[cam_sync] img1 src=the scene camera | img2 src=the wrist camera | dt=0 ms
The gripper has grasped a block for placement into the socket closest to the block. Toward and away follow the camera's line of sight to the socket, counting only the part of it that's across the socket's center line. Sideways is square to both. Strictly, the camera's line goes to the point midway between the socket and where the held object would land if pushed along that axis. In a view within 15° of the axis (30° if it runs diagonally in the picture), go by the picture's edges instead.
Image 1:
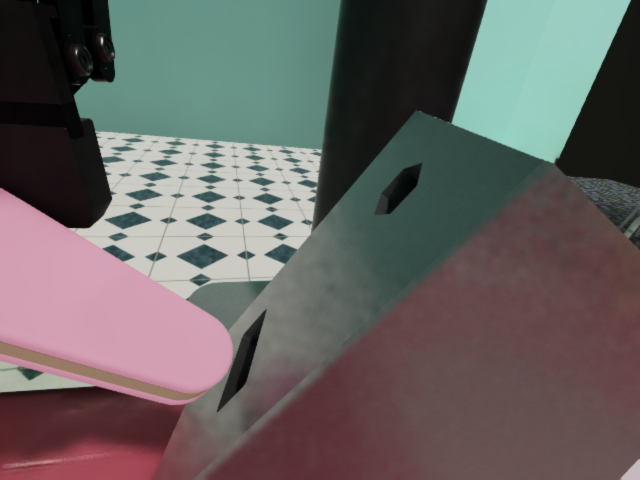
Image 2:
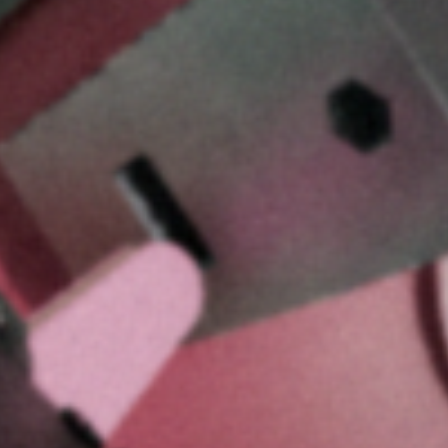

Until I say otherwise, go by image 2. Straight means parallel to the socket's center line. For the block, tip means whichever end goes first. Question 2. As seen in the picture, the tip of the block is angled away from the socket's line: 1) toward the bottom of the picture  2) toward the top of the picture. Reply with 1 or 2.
2
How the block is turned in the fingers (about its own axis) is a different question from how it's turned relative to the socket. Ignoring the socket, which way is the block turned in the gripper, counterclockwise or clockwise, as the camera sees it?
It's turned clockwise in the gripper.
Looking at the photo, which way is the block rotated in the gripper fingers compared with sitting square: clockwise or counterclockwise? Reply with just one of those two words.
clockwise
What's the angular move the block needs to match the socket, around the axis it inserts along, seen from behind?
9 degrees counterclockwise
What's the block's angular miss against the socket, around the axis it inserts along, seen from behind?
9 degrees clockwise
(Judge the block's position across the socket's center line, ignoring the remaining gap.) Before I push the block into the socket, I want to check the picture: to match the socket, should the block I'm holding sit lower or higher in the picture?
higher
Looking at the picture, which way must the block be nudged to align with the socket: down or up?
Up
